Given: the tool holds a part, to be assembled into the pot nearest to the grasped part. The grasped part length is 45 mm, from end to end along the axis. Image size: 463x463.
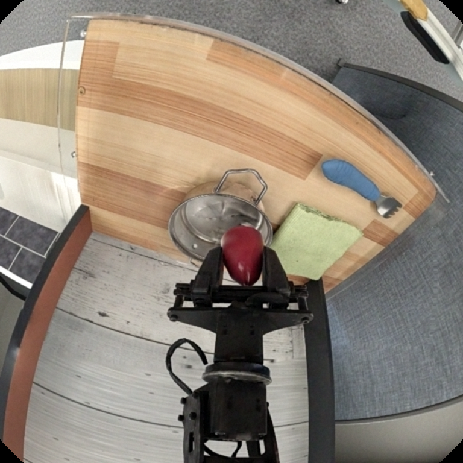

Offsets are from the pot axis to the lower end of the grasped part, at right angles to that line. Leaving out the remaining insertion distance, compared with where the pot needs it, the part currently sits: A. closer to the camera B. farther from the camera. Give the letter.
B
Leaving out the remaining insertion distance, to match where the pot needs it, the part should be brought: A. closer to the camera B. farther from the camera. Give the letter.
A
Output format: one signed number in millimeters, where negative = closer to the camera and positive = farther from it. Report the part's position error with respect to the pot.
4.0
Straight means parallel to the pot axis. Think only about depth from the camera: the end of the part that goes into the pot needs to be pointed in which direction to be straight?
Toward the camera
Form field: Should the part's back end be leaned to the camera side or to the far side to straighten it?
The back end should be leaned 5° to the far side.
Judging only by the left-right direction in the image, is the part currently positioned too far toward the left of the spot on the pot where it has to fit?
No
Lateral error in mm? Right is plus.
21.1 mm
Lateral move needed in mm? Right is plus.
-21.1 mm
